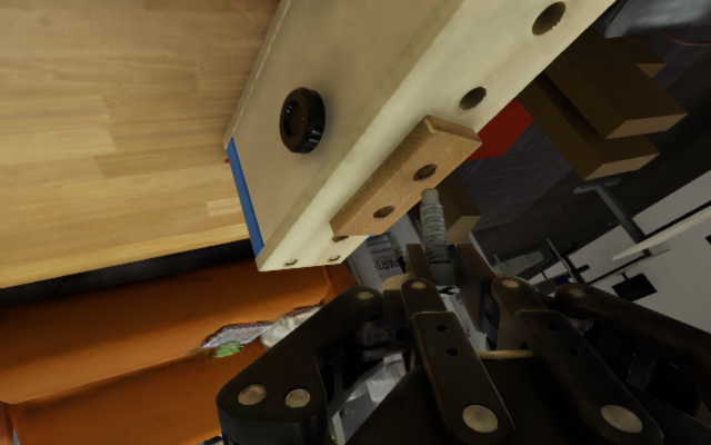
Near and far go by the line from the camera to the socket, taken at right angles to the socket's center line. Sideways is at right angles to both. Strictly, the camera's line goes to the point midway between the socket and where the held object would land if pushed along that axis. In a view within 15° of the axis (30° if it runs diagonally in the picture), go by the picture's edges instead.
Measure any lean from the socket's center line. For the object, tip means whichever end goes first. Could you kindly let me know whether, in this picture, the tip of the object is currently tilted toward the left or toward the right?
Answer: The tip is tilted toward the right.
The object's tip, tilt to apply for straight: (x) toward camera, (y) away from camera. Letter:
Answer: x
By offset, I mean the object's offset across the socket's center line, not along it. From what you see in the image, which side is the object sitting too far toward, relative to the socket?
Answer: The left
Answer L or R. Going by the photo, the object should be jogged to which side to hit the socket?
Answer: R
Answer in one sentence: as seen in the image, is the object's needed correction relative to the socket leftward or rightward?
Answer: Its needed correction is rightward.
